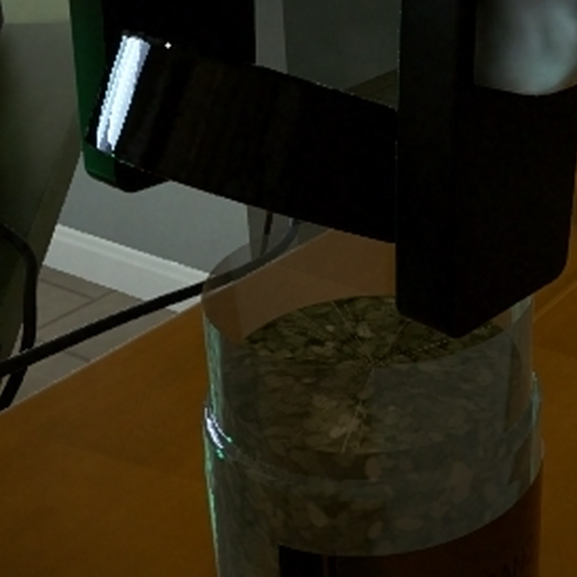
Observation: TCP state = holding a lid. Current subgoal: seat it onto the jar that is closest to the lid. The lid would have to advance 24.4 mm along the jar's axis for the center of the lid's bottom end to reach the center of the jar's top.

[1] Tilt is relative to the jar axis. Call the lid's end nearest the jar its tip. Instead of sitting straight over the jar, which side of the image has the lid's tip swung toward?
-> Left
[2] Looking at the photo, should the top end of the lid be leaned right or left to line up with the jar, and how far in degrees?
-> Left, 19°
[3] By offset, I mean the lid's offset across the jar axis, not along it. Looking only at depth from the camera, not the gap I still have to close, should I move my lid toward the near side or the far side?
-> Toward the far side.
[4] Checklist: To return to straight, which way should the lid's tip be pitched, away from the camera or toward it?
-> The tip should be pitched 19° away from the camera.
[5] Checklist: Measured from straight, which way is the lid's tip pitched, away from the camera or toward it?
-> The tip is pitched 19° toward the camera.
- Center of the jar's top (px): [374, 364]
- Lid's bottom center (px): [293, 197]
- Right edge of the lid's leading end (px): [484, 252]
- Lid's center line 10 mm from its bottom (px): [319, 112]
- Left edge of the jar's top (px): [220, 376]
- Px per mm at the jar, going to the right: 8.1
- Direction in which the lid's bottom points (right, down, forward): [-0.29, 0.96, 0.03]
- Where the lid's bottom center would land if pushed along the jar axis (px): [306, 382]
